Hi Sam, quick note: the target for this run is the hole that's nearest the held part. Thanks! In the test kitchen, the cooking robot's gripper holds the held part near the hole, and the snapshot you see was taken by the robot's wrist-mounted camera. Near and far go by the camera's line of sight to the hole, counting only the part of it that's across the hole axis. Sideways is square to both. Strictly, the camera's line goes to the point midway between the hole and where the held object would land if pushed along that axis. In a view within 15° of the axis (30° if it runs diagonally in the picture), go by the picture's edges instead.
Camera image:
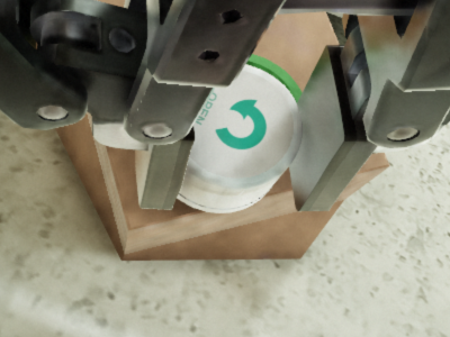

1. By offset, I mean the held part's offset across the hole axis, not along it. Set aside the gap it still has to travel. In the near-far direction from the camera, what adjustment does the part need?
Move it farther from the camera.
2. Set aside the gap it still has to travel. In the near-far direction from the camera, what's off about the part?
It's too near the camera.
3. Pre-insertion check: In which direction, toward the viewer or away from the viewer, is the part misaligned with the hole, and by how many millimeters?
Toward the viewer, 14.5 mm
